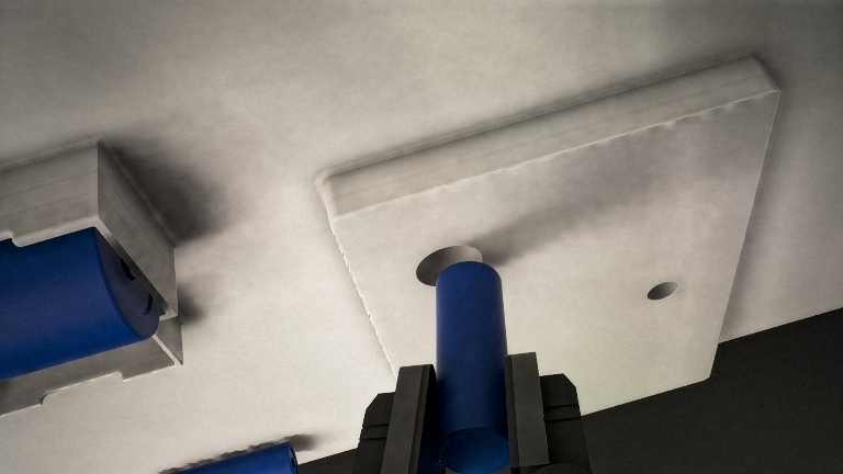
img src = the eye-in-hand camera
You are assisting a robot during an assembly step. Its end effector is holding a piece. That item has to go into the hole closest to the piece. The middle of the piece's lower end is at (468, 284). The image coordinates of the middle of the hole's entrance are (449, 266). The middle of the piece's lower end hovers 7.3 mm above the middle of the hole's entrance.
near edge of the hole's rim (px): (443, 248)
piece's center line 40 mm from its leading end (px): (474, 417)
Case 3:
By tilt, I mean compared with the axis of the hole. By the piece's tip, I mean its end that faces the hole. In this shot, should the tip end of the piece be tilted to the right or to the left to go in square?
It should be tilted to the left.
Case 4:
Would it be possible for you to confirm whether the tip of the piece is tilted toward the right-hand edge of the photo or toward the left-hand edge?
It is tilted toward the right-hand edge.
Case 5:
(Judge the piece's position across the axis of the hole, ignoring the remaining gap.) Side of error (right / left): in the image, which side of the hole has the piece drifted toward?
Right
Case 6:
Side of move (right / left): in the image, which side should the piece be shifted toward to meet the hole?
Left
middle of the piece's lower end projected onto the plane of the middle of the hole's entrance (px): (461, 260)
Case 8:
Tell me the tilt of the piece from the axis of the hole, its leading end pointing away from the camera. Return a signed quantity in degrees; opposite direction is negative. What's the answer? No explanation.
15
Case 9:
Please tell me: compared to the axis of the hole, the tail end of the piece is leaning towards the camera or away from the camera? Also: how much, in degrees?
towards, 15°
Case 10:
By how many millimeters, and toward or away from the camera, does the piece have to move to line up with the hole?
1.4 mm away from the camera.
